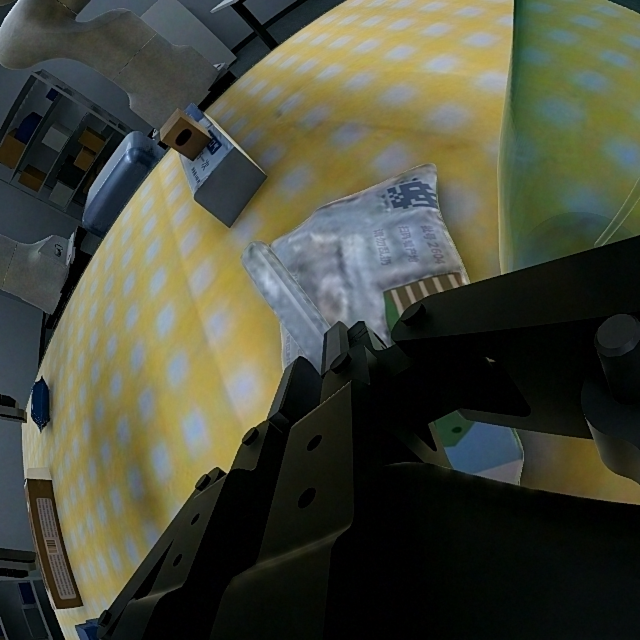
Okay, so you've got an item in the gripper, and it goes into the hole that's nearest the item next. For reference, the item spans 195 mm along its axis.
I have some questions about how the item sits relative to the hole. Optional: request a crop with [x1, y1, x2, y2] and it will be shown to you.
[70, 20, 410, 360]
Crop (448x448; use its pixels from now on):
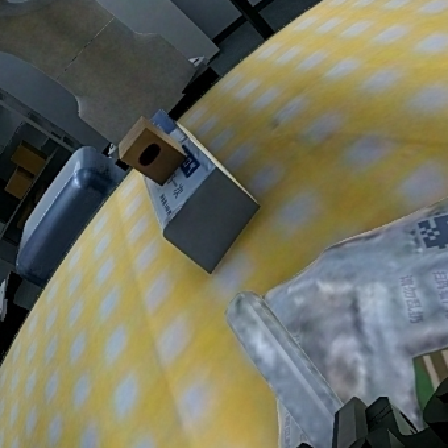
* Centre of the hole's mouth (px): (149, 154)
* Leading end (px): (235, 297)
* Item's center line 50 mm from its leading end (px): (317, 417)
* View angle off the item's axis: 54°
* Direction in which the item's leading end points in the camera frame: [-0.55, -0.77, 0.31]
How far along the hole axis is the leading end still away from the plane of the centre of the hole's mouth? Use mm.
Can't tell exactly at this size: probably 151 to 182 mm. A closer look would settle it.
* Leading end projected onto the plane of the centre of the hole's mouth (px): (165, 148)
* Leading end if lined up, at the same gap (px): (205, 310)
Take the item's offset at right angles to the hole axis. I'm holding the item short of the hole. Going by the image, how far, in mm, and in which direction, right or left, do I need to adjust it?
11 mm, left
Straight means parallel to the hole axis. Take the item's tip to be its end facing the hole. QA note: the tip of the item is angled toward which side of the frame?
Left
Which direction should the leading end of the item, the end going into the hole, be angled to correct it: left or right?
right
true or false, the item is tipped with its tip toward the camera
true
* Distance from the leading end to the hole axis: 11 mm
